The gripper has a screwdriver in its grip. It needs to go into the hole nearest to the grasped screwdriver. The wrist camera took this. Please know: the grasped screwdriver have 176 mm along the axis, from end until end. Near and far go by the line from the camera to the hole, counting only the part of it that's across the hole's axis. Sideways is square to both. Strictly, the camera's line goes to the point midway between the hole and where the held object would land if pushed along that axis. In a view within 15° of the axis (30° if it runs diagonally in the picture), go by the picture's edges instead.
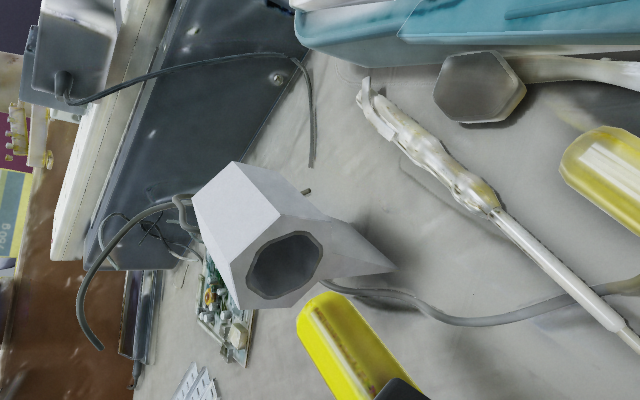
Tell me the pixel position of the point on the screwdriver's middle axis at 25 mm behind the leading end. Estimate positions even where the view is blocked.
(364, 374)
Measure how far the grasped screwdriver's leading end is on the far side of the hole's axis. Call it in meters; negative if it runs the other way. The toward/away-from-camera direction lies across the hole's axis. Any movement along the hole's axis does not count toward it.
-0.0004
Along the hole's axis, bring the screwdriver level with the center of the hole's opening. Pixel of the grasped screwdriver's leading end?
(284, 266)
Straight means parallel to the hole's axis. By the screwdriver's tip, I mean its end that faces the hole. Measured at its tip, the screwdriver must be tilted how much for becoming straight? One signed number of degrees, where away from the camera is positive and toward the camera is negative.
+14°
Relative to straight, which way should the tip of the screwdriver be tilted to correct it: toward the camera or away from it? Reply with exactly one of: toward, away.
away
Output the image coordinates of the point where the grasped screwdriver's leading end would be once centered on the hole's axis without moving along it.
(314, 303)
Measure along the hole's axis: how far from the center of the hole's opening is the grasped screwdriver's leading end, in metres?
0.0194 m
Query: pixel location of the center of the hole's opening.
(286, 266)
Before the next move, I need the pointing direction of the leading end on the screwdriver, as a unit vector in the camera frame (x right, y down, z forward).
[-0.58, -0.61, 0.54]
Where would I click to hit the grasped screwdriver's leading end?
(312, 303)
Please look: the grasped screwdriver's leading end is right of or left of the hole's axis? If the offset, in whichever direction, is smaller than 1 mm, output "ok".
ok
